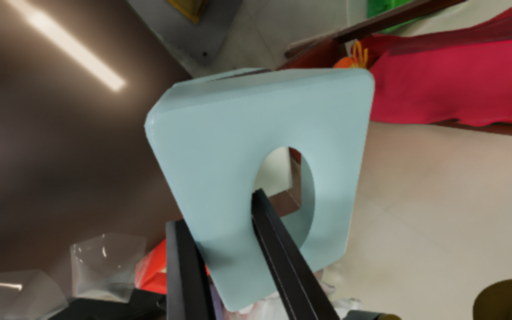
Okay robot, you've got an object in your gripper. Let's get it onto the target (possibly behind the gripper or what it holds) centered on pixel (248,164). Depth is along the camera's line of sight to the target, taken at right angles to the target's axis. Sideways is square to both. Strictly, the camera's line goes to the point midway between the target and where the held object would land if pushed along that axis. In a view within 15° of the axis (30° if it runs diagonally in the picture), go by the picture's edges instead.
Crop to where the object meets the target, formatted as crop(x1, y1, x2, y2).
crop(110, 40, 340, 270)
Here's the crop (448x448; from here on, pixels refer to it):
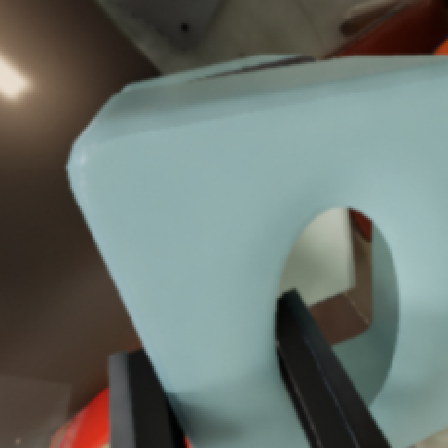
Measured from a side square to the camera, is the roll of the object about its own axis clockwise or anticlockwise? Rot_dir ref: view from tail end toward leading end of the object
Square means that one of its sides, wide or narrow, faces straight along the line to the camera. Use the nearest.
Clockwise
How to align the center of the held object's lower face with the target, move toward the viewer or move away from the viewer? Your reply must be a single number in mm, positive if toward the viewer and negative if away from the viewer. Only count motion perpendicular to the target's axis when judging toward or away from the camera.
5
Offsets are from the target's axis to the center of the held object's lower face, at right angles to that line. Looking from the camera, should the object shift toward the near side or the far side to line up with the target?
Near side
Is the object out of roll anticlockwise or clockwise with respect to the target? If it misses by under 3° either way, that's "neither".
Clockwise
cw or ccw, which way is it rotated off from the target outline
cw
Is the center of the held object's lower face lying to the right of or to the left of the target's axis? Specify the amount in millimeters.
Right, 1 mm
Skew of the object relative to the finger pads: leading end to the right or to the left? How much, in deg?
Right, 2°
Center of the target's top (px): (268, 242)
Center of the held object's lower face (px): (277, 250)
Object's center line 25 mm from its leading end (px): (296, 275)
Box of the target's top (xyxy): [132, 114, 357, 348]
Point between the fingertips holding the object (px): (214, 335)
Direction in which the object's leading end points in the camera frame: [-0.34, -0.39, 0.86]
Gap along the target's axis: 4 mm
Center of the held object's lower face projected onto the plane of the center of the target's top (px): (275, 246)
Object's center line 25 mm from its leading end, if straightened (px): (296, 275)
